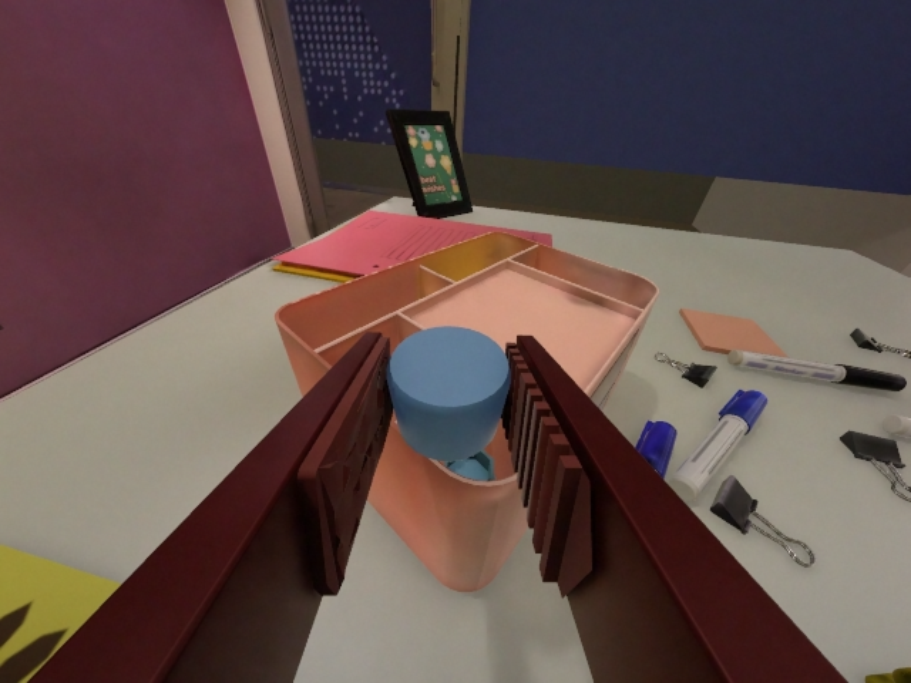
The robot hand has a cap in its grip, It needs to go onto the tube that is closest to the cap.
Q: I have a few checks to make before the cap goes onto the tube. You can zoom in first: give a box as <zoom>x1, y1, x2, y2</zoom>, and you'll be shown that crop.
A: <zoom>270, 310, 590, 630</zoom>
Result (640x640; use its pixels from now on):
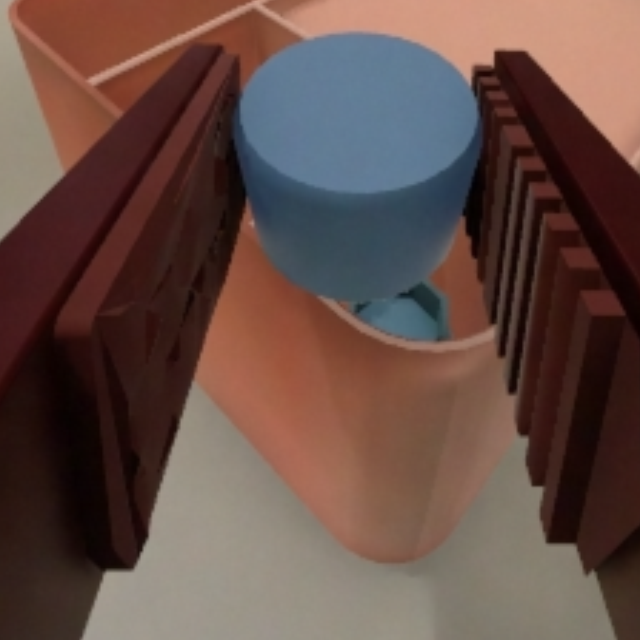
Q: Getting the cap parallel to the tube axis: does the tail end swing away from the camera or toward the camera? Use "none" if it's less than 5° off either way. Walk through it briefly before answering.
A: If it were straight, the cap would be seen about 38° from end-on
It's seen about 37° from end-on
Its tail end leans 38 - 37 = 1° toward the camera, so its lower end points away from the camera
=> none
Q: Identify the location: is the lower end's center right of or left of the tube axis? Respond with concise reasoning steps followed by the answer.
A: Lower end at [356, 218], tube at [398, 312]
Gap along the axis ≈ 43.7 mm
Pushed straight on, it lands at [346, 377]
Its miss has a component of 44.8 px left
Scale that way ≈ 5.48 px/mm
Offset = 44.8 / 5.48 = 8.2 mm
=> left
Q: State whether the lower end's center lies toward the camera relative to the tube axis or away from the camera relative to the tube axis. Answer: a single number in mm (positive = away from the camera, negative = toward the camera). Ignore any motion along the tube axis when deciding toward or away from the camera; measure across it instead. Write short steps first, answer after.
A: Lower end at [356, 218], tube at [398, 312]
Gap along the axis ≈ 43.7 mm
Pushed straight on, it lands at [346, 377]
Its miss has a component of 71.3 px toward the camera
Scale that way ≈ 5.28 px/mm
Offset = 71.3 / 5.28 = 13.5 mm
=> -13.5
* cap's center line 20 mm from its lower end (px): [359, 107]
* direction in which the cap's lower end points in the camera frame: [-0.03, 0.78, 0.62]
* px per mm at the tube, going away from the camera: 4.8
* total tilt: 2°
